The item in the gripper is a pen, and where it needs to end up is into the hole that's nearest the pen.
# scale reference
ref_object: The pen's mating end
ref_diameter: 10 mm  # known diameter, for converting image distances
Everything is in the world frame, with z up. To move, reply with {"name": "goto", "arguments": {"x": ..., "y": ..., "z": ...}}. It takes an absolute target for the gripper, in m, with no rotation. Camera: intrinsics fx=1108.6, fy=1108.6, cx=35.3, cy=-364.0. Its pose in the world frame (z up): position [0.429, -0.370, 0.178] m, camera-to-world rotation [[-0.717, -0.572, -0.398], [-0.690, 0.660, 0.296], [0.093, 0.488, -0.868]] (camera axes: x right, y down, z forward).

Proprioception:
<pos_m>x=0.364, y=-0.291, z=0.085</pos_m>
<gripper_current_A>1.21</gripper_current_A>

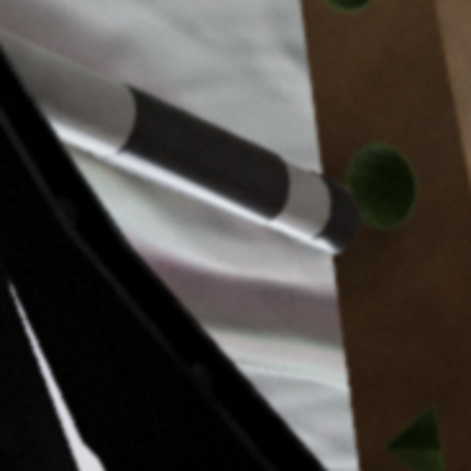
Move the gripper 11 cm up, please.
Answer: {"name": "goto", "arguments": {"x": 0.364, "y": -0.291, "z": 0.195}}
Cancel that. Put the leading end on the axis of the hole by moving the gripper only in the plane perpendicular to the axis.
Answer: {"name": "goto", "arguments": {"x": 0.365, "y": -0.295, "z": 0.080}}
